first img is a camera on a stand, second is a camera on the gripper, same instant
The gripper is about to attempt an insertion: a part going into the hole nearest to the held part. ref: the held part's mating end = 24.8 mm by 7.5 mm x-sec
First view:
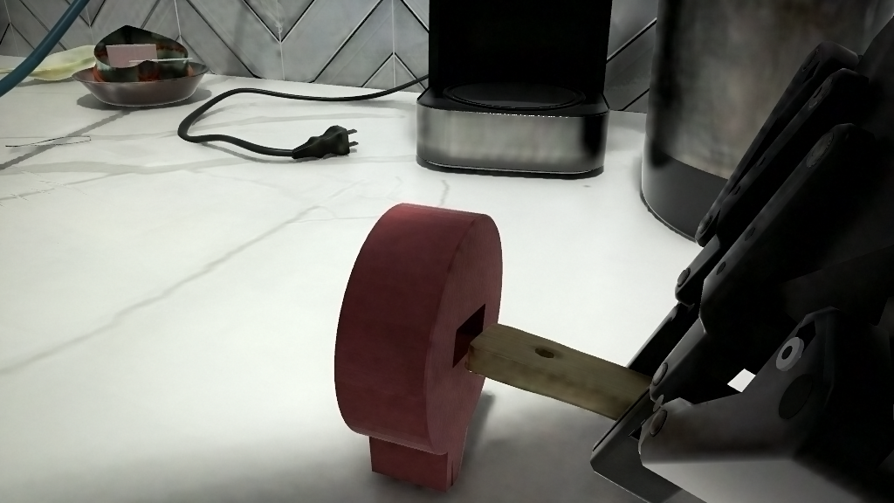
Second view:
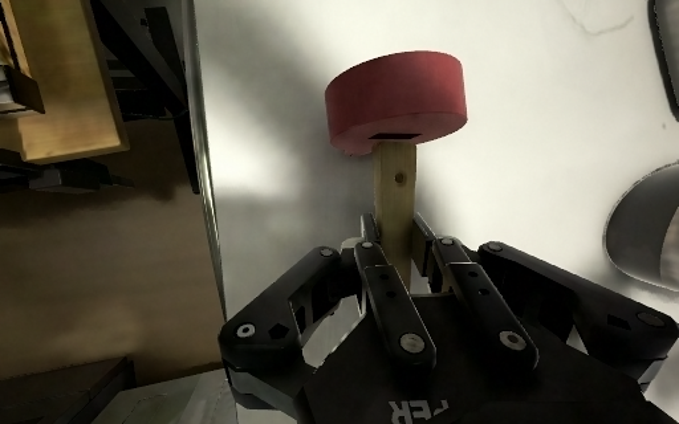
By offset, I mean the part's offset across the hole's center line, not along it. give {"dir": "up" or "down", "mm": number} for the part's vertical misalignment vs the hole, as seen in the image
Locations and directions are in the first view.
{"dir": "down", "mm": 2.3}
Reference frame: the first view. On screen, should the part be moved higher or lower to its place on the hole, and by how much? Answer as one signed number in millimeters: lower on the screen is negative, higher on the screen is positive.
+2.3 mm
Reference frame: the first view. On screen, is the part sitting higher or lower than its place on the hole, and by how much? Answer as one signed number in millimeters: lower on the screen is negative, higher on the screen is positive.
-2.3 mm
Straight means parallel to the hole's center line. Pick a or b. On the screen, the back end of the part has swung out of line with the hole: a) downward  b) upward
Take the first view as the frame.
a
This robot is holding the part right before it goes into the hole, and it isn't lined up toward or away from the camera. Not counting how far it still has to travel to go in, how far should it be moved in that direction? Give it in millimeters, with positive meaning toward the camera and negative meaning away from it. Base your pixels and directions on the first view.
+2.3 mm
